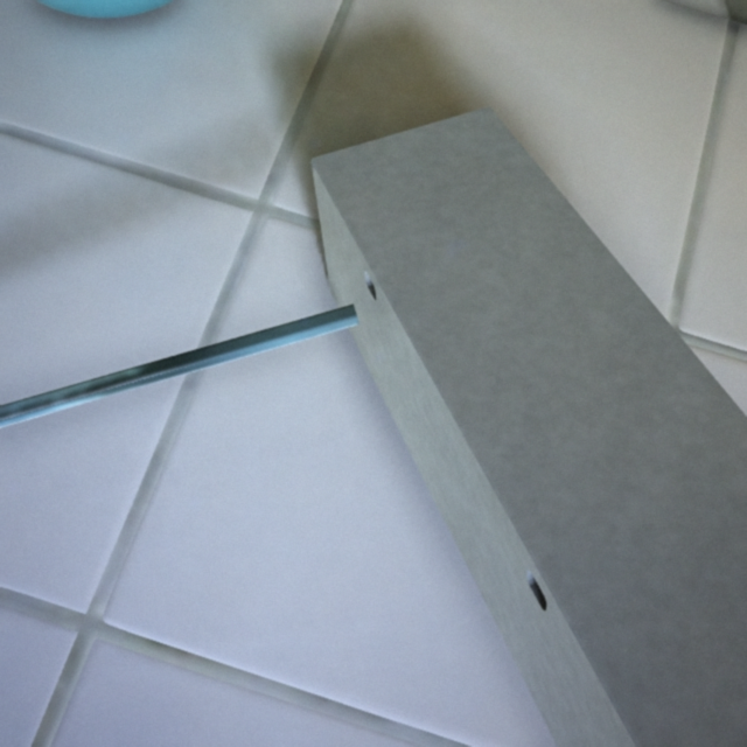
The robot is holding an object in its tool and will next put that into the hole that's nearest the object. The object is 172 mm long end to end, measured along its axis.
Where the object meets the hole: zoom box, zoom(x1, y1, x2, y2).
zoom(260, 180, 510, 430)
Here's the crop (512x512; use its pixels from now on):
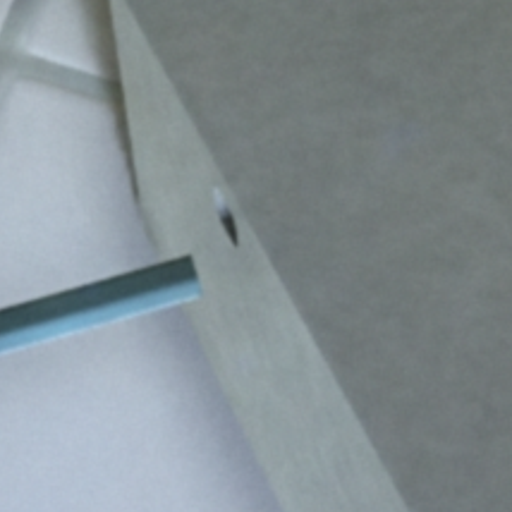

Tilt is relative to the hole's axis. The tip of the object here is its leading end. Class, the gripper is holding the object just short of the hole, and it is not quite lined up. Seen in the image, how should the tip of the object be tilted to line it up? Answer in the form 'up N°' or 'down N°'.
up 2°

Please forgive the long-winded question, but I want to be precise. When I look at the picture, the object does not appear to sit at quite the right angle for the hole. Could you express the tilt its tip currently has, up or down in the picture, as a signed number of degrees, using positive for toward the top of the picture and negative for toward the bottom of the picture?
-2°

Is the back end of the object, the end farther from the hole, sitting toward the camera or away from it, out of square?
Away from it

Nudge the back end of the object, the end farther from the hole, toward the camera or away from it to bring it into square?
Toward the camera

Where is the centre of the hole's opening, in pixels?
(225, 216)

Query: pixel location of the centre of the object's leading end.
(196, 275)

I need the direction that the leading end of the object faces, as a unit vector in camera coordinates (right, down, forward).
[0.96, -0.28, 0.03]

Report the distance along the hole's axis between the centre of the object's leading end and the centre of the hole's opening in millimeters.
4.8 mm

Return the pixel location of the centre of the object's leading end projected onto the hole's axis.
(180, 231)

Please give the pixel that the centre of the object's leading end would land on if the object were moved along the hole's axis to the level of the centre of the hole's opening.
(242, 260)
